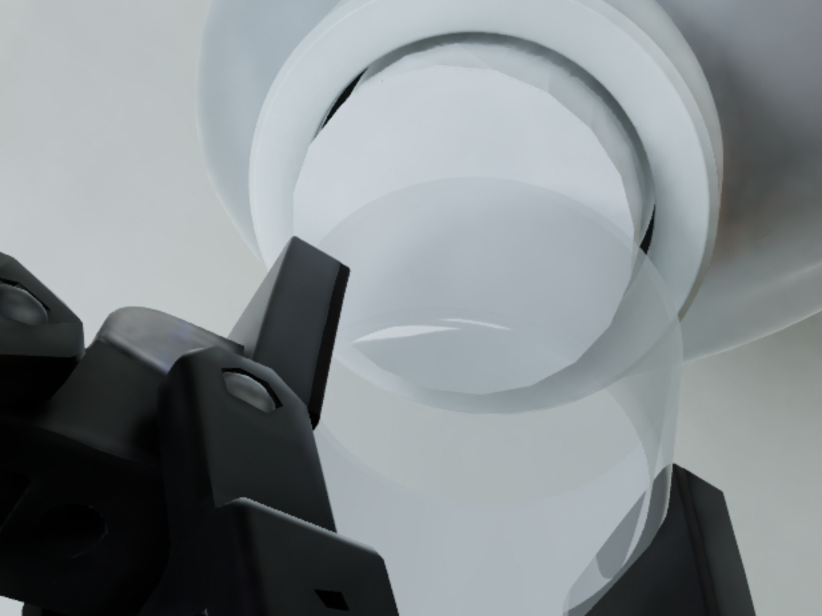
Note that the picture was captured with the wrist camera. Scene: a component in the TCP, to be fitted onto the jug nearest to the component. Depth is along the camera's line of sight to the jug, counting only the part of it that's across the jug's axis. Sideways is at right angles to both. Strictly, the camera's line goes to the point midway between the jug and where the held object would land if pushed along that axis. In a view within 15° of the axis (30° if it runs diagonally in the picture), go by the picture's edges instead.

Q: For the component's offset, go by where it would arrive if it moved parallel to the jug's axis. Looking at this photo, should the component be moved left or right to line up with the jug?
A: It should be moved left.

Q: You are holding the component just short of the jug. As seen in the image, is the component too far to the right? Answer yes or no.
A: Yes

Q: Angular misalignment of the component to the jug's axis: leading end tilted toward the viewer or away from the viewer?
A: toward

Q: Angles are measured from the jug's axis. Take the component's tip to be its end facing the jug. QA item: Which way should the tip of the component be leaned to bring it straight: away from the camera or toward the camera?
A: The tip should be leaned 7° away from the camera.

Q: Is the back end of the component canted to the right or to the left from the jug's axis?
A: right

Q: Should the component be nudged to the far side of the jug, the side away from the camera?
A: No

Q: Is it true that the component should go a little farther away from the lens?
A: No

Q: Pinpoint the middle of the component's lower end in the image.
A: (482, 353)

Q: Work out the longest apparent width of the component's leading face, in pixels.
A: 398

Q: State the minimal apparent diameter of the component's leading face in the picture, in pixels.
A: 328

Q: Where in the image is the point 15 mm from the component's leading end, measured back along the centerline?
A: (466, 429)

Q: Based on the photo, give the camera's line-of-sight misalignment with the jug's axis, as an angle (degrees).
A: 23

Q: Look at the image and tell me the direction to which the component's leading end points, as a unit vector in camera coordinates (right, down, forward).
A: [0.09, -0.55, 0.83]

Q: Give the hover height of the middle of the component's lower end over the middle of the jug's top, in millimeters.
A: 6

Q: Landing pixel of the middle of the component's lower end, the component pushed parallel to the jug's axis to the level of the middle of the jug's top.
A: (491, 333)

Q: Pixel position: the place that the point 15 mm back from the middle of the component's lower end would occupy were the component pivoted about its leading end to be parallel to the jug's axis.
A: (456, 408)
